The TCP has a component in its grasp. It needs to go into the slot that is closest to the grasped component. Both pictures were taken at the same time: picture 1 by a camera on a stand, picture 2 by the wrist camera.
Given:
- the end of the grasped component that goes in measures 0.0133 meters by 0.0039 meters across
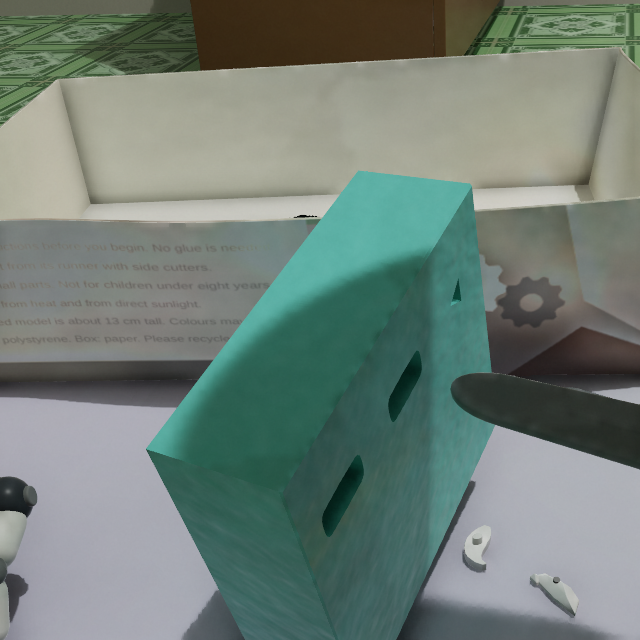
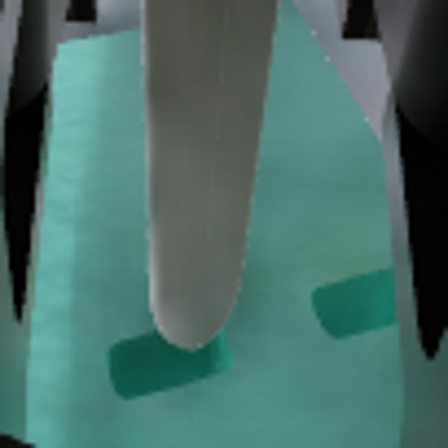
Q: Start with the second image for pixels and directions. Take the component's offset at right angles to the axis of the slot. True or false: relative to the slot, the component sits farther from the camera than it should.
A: False
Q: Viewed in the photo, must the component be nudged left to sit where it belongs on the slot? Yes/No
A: Yes
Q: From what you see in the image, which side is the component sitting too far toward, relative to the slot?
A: The right
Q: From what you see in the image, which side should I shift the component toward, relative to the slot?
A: The left
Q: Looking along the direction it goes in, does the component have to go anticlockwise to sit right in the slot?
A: No
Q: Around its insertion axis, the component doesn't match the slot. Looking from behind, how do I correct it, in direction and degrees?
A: Clockwise by 3.5°
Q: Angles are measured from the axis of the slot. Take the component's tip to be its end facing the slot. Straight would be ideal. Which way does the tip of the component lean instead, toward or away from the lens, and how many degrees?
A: Toward the lens, 2.2°
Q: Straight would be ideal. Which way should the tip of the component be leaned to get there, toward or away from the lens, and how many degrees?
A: Away from the lens, 2.2°
